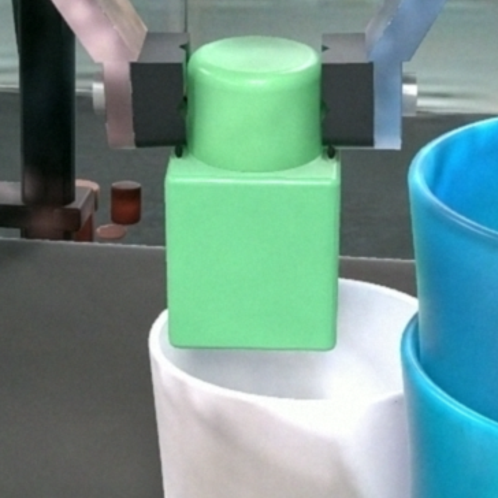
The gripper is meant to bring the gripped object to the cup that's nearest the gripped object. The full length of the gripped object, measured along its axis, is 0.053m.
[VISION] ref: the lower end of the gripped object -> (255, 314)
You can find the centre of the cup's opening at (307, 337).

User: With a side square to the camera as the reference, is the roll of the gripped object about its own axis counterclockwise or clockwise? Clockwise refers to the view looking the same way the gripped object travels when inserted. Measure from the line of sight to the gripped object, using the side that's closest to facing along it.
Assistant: Clockwise
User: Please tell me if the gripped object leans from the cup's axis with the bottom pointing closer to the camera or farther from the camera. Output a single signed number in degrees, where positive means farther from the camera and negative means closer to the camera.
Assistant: 4
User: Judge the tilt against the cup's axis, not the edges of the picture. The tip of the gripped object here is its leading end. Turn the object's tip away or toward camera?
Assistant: toward
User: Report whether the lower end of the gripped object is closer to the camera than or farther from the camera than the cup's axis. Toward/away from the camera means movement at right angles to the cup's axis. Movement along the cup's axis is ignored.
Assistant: Closer
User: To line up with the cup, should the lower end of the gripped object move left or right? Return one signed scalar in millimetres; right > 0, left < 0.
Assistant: 10.3
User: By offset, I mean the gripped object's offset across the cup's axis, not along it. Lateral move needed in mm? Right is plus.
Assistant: 10.3 mm
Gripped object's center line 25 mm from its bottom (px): (255, 196)
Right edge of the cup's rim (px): (455, 341)
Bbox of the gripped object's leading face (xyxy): [167, 277, 337, 354]
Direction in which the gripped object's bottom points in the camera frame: [-0.01, 0.89, 0.46]
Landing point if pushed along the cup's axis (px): (254, 352)
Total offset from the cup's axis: 13.0 mm
